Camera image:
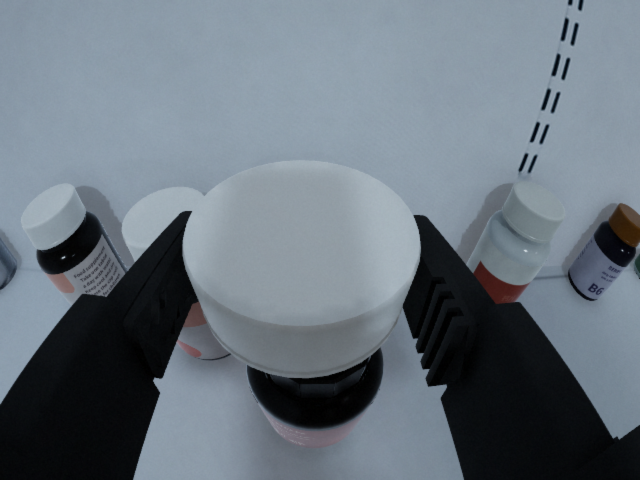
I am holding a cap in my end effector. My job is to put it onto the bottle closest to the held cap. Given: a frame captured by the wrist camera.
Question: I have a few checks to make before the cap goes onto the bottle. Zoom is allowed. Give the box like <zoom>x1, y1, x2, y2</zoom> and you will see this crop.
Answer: <zoom>180, 160, 500, 480</zoom>
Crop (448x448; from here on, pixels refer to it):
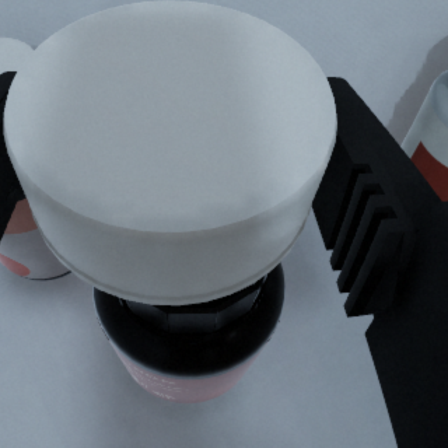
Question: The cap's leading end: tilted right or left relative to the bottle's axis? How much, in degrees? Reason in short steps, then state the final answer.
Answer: Leading end at [170, 169]
10 mm back along its center line: [170, 128]
If it were straight, that would be at [169, 128]
The difference has a component of 0.9 px right
At about 6.63 px/mm, that's 0.9 / 6.63 = 0.1 mm
Its upper end leans asin(0.1 / 10) = 1° that way, so its leading end points left
Answer: Left, 1 degree
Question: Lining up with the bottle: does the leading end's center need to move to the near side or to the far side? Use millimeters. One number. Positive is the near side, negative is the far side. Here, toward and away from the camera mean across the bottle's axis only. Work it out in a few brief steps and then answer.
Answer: Leading end at [170, 169], bottle at [190, 233]
Gap along the axis ≈ 33.5 mm
Pushed straight on, it lands at [173, 256]
Its miss has a component of 23.4 px to the near side
Scale that way ≈ 3.72 px/mm
Offset = 23.4 / 3.72 = 6.3 mm
Answer: -6.3
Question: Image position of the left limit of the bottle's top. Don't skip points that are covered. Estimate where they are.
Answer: [104, 231]
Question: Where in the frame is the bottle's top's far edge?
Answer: [190, 165]
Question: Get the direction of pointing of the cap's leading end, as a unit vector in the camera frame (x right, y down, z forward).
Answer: [-0.04, 0.71, 0.70]
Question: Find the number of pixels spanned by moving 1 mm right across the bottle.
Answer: 4.2
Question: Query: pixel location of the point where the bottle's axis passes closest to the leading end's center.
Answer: [194, 141]
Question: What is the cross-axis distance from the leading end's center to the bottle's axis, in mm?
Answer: 7.5 mm
